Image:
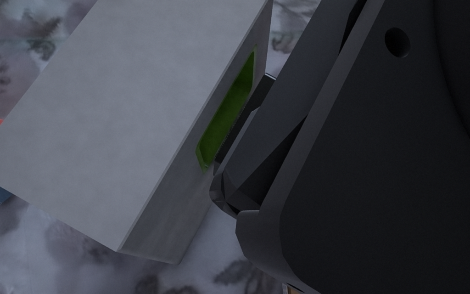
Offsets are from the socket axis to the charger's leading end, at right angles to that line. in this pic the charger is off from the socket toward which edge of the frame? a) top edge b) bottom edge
b
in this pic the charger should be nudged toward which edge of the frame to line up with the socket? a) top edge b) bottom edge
a
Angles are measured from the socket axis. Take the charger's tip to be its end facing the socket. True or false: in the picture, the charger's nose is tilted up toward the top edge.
True
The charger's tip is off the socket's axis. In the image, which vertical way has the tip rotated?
Up
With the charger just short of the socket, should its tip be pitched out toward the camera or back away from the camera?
Back away from the camera
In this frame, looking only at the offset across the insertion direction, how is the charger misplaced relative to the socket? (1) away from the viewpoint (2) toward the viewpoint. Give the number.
1
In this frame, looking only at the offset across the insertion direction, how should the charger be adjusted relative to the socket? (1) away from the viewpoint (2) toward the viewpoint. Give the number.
2
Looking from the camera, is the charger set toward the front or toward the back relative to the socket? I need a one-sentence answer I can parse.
It is set toward the back.
